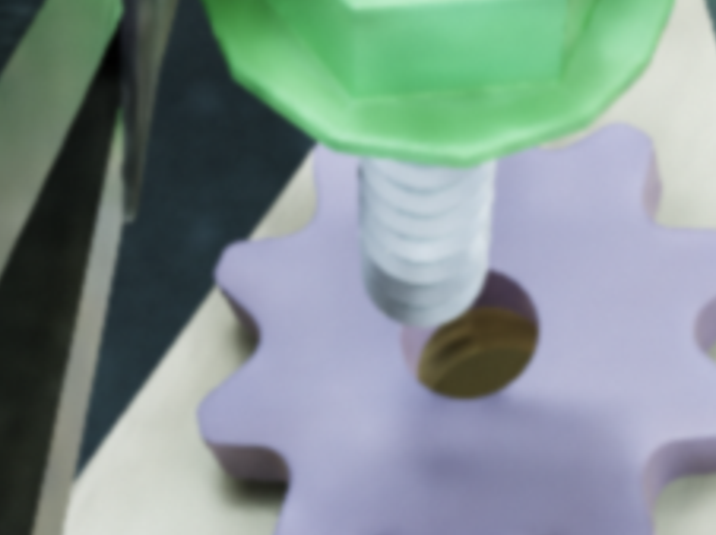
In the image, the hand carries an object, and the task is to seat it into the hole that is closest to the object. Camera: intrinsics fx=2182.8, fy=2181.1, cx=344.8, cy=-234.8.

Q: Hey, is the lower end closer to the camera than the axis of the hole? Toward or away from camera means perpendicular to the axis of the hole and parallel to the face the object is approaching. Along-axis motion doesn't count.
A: Yes
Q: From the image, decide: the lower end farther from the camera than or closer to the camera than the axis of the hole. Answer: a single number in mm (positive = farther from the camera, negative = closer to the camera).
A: -3.6
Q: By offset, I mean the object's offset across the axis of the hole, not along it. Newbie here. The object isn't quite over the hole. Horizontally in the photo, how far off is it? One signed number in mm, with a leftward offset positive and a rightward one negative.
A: +1.8 mm
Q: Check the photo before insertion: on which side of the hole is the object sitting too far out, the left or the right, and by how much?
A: The left, 1.8 mm
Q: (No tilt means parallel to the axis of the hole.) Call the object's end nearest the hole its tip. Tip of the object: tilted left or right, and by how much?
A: Left by 11°
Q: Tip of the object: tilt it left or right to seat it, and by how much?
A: Right by 11°
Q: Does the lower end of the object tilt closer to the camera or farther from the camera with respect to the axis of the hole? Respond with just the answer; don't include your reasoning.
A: Farther
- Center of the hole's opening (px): (469, 331)
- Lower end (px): (423, 272)
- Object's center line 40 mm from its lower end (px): (432, 20)
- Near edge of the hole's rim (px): (494, 392)
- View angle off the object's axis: 27°
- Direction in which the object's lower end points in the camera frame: [0.01, 0.64, 0.77]
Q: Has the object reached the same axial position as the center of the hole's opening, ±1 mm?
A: No
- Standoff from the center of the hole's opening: 19.9 mm
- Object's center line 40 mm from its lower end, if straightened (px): (317, 18)
